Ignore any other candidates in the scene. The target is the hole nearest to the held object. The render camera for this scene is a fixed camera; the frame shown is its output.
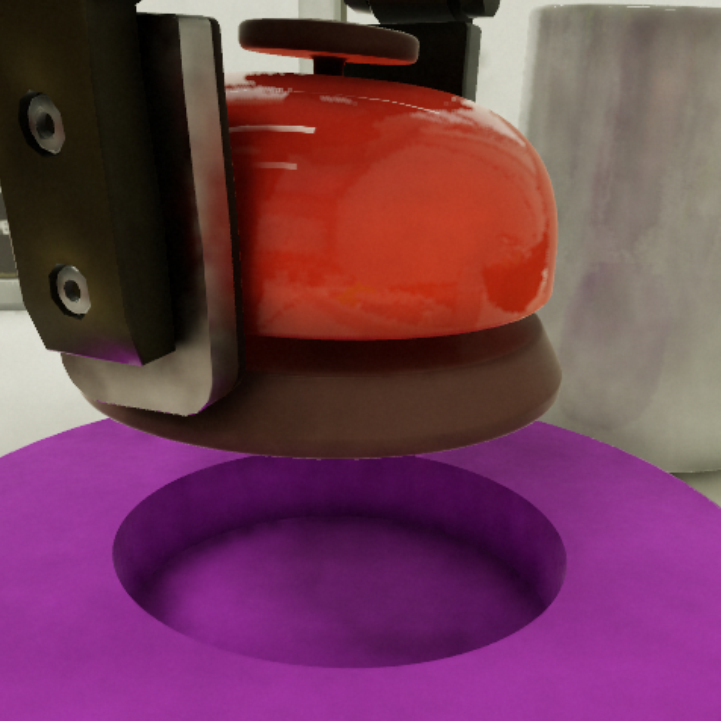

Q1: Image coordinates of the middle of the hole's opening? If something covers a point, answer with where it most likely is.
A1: [343, 536]

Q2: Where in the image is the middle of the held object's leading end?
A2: [322, 375]

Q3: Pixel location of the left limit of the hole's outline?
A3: [115, 533]

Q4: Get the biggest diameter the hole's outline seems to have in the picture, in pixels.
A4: 454

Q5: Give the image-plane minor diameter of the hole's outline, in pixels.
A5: 218

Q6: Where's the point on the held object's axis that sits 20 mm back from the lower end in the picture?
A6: [321, 233]

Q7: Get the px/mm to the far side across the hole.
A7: 2.9

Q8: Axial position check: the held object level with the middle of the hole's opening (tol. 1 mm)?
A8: No

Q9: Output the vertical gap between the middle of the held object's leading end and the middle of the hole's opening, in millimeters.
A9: 25.1

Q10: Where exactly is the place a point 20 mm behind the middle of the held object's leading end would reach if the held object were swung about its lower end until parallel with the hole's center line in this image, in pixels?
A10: [322, 234]

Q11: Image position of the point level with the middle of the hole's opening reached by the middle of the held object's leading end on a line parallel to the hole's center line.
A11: [323, 521]

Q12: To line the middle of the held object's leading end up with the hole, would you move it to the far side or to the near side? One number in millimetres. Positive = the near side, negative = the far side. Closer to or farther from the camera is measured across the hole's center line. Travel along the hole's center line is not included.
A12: 5.1

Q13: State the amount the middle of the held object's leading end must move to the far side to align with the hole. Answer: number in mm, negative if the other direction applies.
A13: -5.1

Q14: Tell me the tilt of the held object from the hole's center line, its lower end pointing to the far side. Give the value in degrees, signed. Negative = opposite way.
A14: -1

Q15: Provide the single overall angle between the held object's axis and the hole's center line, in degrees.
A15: 1
